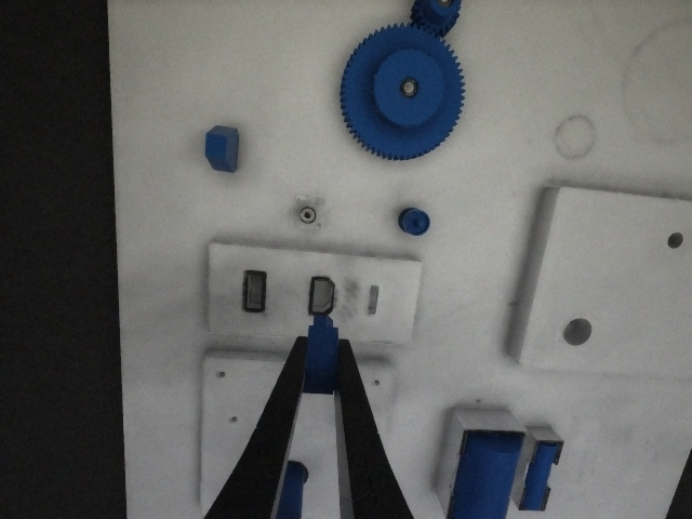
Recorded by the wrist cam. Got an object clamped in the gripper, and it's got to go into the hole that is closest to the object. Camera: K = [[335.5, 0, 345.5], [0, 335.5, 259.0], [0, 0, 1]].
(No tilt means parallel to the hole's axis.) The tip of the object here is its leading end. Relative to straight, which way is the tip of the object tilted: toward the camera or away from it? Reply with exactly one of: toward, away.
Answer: toward
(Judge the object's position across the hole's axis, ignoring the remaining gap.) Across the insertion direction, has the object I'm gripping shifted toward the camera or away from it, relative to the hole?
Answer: It has shifted away from the camera.
